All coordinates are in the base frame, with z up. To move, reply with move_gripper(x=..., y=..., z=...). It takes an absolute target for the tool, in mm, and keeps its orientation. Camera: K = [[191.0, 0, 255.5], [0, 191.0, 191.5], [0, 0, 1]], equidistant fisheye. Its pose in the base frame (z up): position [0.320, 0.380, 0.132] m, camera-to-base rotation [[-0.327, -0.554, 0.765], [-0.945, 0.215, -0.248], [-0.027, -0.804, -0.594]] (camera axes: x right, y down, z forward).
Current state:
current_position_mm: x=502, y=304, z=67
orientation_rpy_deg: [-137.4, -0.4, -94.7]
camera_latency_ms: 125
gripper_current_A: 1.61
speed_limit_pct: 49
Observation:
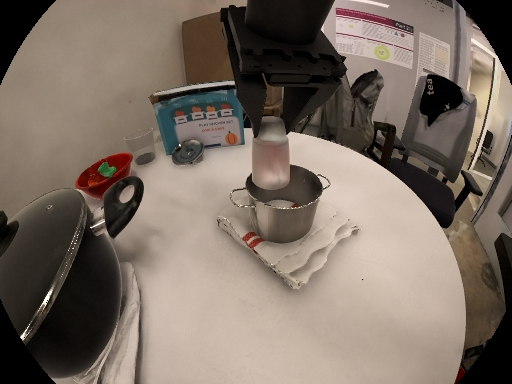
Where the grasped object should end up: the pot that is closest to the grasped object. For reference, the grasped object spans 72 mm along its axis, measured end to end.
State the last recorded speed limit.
49%
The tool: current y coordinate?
304
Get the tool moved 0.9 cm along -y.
move_gripper(x=502, y=295, z=67)
